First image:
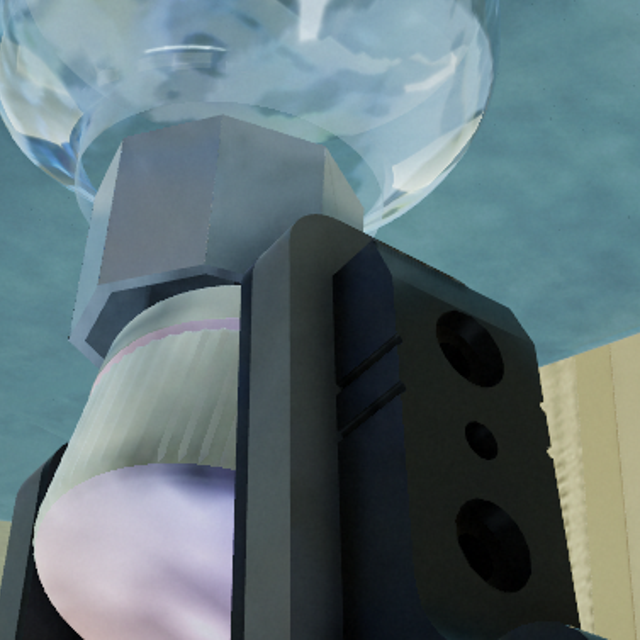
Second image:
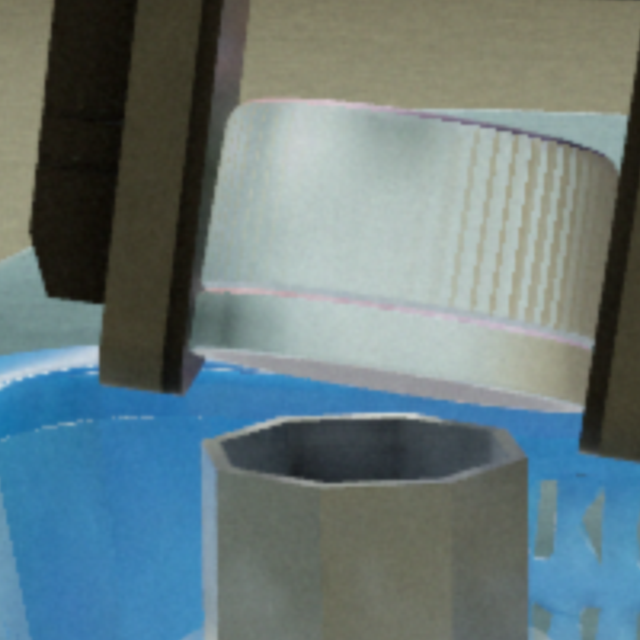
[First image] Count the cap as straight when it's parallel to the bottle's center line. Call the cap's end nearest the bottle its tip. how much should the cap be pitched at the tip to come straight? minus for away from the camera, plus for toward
+15°

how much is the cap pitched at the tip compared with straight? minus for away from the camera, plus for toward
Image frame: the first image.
-15°

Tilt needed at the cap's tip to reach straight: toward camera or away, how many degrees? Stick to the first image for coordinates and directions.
Toward, 15°

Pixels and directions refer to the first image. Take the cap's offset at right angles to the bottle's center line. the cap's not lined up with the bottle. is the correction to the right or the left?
to the left

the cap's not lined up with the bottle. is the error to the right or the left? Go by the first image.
to the right

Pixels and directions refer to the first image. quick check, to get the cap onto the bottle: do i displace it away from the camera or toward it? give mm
toward the camera, 0.6 mm

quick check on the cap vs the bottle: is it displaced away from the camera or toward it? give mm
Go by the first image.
away from the camera, 0.6 mm

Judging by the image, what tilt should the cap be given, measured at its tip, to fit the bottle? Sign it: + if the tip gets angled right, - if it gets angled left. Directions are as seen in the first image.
-10°

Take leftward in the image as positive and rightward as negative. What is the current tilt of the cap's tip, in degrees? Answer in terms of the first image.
-10°

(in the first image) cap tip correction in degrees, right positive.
-10
